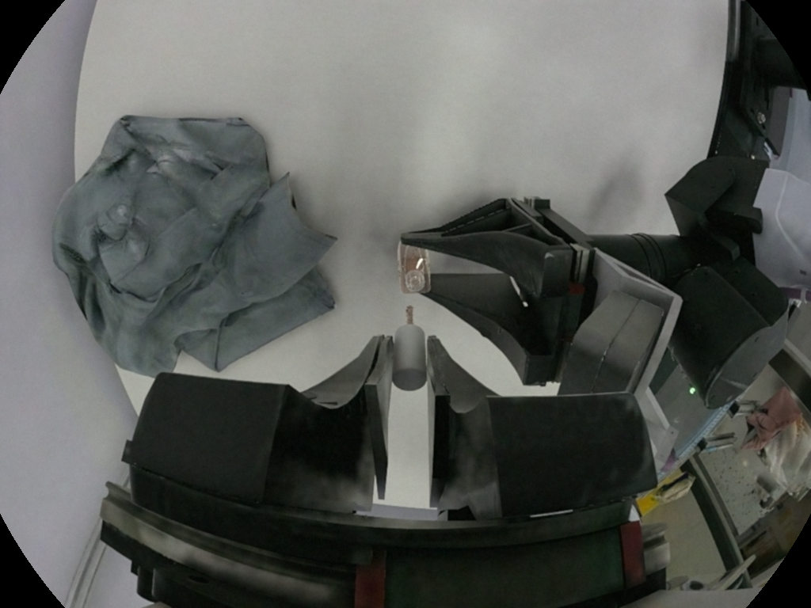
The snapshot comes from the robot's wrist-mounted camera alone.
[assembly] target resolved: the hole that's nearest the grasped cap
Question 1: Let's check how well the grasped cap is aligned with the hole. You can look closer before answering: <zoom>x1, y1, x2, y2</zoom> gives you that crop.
<zoom>360, 250, 460, 350</zoom>
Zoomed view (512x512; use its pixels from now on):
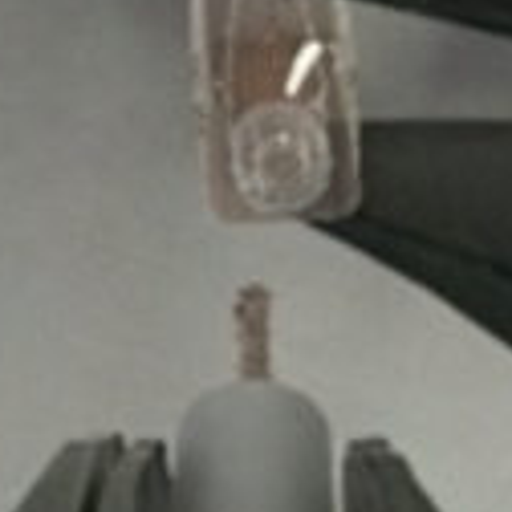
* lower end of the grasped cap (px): (253,295)
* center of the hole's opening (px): (280,174)
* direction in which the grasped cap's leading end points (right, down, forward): [0.02, -0.55, 0.84]
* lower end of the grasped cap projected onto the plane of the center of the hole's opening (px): (253,204)
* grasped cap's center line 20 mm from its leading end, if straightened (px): (253,400)
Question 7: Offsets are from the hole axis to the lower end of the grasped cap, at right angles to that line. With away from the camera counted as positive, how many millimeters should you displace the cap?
-4.0 mm
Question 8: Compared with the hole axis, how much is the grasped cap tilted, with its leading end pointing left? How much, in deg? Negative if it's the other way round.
0
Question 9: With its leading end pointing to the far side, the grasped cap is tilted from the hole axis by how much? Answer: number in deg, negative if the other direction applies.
-4
